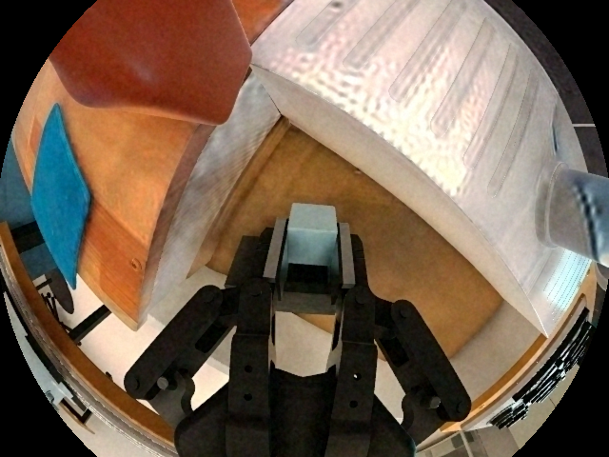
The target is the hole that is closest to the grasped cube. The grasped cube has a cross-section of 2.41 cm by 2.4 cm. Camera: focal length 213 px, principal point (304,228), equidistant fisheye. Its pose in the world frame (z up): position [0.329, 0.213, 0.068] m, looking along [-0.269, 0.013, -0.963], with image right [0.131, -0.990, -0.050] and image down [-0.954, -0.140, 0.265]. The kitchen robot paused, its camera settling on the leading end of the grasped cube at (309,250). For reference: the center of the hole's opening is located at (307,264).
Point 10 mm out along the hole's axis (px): (308,253)
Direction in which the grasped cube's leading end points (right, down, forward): [-0.06, 0.79, 0.61]
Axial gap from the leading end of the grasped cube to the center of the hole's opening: 0.7 cm
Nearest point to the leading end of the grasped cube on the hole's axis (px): (308,256)

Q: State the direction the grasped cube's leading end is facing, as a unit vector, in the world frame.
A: [-0.92, -0.05, -0.38]

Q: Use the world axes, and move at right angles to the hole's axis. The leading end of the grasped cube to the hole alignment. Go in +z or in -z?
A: +z

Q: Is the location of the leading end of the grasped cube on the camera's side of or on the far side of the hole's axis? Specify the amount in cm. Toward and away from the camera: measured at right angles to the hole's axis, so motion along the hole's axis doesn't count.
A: Far side, 0.5 cm

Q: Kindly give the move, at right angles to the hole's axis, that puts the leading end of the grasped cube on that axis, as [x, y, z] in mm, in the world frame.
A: [-2.1, 0.5, 4.1]

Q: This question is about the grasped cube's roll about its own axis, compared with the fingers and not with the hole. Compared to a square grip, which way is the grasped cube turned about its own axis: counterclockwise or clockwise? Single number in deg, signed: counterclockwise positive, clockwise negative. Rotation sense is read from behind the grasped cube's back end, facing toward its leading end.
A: 0
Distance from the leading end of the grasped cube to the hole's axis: 0.5 cm
